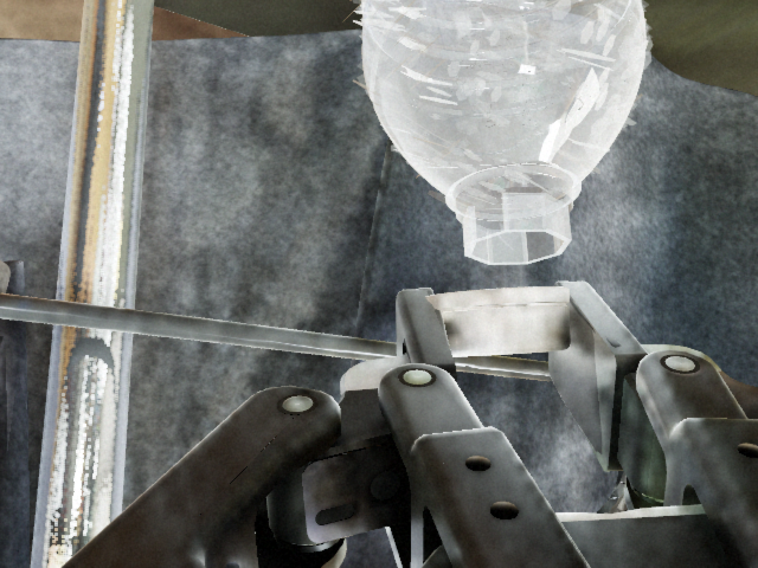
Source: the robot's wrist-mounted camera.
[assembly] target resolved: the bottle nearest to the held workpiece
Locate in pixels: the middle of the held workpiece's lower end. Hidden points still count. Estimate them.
(495, 293)
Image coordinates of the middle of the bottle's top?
(517, 248)
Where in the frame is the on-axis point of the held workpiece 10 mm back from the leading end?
(498, 343)
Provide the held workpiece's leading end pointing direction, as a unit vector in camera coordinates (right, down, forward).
[-0.06, -1.00, 0.08]
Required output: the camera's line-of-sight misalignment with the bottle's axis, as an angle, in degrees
70
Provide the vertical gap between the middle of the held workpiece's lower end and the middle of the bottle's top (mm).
13.7
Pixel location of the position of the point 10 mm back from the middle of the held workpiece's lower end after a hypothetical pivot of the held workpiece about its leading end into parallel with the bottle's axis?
(498, 342)
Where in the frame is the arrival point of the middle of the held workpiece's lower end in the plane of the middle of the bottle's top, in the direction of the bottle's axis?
(490, 228)
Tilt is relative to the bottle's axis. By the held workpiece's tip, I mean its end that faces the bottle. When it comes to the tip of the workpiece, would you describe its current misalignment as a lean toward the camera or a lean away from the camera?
Toward
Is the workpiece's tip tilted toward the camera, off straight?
Yes.
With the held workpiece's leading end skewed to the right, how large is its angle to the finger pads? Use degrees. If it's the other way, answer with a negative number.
-1
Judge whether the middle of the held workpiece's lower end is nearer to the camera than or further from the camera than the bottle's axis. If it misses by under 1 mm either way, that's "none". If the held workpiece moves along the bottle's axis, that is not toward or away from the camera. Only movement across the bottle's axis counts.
nearer
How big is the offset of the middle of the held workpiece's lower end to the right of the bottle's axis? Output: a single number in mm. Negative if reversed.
-5.2
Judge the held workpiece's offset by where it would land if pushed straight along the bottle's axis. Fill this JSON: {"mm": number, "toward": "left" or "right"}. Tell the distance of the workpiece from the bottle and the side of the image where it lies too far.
{"mm": 5.2, "toward": "left"}
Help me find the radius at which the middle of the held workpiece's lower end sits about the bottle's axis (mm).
13.9
